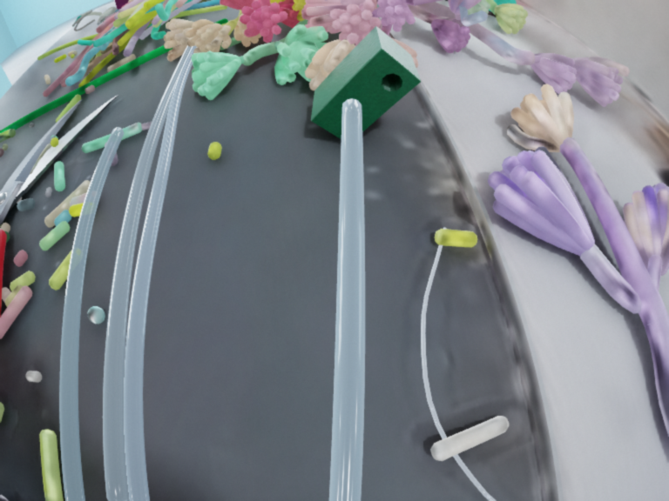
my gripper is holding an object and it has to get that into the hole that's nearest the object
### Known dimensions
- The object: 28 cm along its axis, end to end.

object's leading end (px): (351, 102)
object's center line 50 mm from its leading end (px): (351, 223)
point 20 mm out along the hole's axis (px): (398, 110)
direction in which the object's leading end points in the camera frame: [0.03, -0.89, 0.45]
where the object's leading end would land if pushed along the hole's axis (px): (351, 84)
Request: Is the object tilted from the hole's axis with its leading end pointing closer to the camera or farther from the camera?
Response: closer
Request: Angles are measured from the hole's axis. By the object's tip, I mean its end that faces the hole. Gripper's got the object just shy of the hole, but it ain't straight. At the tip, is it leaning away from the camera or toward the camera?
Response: Toward
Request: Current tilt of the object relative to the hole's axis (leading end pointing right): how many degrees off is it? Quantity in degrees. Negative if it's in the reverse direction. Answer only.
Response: 2
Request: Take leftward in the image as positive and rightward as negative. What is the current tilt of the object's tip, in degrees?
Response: -2°
